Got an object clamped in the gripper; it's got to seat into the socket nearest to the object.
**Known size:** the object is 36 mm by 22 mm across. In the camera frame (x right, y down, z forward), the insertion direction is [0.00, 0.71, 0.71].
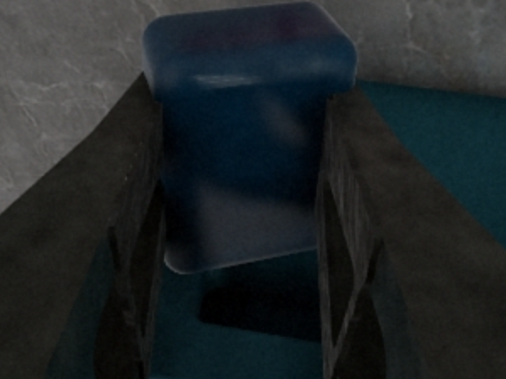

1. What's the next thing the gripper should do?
Swing the object's back end 14° to the near side, pivoting on its leading end. Roll it 25° clockwise, as seen from its back end. Move the object 7.9 mm right and 2.3 mm to the near side. Then slide it straight in.
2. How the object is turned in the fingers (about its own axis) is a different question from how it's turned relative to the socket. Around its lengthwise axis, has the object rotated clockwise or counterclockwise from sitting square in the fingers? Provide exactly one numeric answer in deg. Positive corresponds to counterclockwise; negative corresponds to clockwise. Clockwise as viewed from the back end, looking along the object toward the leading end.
18
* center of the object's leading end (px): (240, 232)
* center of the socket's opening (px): (272, 283)
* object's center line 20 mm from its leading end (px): (243, 158)
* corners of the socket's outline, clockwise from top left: (203, 227), (355, 251), (352, 348), (182, 318)
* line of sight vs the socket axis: 27°
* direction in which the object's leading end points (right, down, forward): [-0.01, 0.86, 0.51]
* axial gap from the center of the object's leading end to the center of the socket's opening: 17.3 mm
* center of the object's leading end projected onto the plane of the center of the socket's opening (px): (239, 271)
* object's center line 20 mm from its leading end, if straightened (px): (242, 177)
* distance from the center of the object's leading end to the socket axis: 8.2 mm
